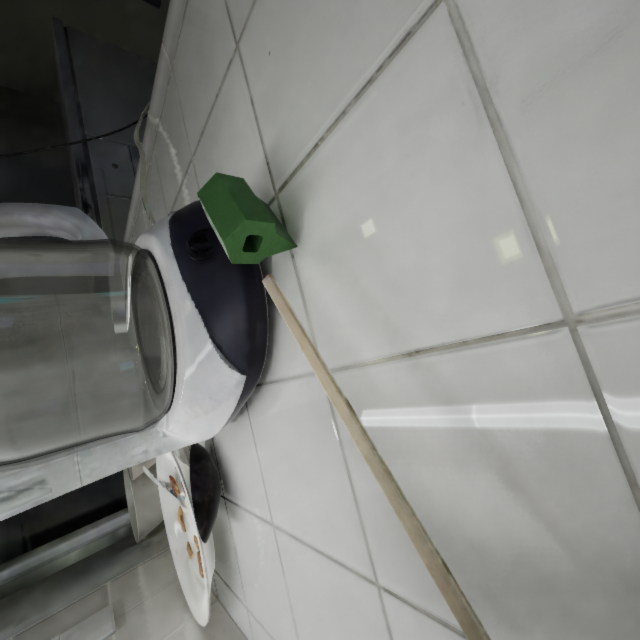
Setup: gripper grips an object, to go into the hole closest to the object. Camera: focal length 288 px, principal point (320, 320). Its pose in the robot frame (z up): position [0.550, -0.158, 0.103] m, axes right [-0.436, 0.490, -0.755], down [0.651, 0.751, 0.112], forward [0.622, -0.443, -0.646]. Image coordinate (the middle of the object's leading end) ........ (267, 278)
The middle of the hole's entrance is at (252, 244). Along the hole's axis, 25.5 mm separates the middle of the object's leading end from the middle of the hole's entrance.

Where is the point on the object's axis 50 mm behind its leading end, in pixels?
(318, 366)
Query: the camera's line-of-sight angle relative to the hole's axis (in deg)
45 degrees
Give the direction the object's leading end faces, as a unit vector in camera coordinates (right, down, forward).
[-0.48, -0.75, 0.46]
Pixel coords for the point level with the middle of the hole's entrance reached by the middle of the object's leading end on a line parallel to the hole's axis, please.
(247, 244)
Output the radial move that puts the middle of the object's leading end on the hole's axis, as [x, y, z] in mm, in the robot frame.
[-0.5, 0.0, -2.9]
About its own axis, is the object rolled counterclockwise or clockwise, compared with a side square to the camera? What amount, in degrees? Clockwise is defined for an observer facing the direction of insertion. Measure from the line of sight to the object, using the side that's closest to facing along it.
Can't tell exactly from this view: somewhere between 10 degrees counterclockwise and 40 degrees counterclockwise. A closer look or another angle would help.
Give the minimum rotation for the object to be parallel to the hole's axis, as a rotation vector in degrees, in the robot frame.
[-1, 0, 0]
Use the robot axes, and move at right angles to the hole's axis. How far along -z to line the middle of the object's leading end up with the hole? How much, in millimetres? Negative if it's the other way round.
2.9
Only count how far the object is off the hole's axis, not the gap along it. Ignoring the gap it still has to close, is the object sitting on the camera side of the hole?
Yes
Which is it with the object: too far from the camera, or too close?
Too close to the camera, 1.5 mm.
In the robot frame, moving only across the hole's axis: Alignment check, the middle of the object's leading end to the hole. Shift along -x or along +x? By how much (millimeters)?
-x, 0.5 mm
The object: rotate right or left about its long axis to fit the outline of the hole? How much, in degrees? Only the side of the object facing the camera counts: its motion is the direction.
Can't tell exactly from this view: probably between 30 degrees left and 0 degrees. I'd look again from closer, or from another side.
